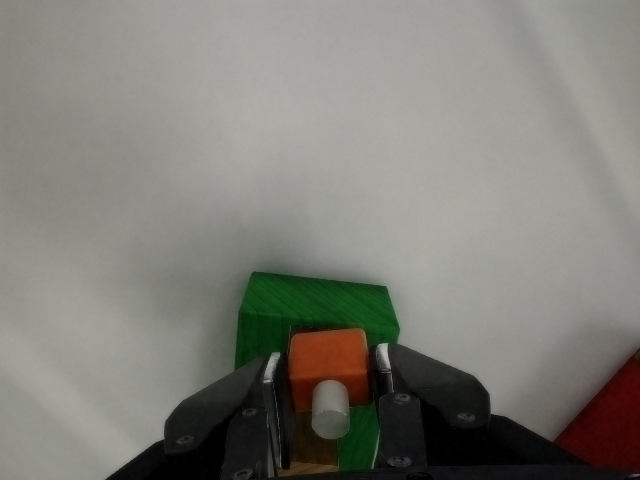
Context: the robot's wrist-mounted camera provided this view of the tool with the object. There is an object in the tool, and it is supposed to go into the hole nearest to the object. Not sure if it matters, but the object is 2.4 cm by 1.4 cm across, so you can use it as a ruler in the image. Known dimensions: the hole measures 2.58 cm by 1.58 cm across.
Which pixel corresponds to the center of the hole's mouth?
[324, 350]

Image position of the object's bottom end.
[329, 345]

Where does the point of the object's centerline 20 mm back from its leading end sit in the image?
[330, 384]

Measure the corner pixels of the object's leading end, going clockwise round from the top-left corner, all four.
[292, 332], [362, 325], [365, 359], [297, 365]

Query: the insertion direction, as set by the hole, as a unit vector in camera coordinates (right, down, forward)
[0.00, -0.33, 0.94]

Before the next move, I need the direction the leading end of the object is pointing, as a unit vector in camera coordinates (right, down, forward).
[0.01, -0.35, 0.94]

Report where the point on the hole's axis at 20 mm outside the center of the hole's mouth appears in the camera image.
[325, 385]

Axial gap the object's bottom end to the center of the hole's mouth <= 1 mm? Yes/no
no

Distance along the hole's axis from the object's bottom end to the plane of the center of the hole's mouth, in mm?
8.8 mm

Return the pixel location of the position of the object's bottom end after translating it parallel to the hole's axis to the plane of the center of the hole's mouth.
[329, 331]

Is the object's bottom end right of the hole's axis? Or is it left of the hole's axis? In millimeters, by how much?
1.7 mm right

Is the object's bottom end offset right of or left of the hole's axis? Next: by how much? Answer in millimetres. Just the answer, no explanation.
1.7 mm right

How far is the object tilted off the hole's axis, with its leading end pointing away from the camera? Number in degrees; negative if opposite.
-1

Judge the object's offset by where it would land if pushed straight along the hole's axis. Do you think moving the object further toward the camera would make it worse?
Yes

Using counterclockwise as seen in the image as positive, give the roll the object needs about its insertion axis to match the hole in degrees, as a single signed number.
-14

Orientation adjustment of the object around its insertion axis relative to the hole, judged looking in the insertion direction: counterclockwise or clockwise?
clockwise
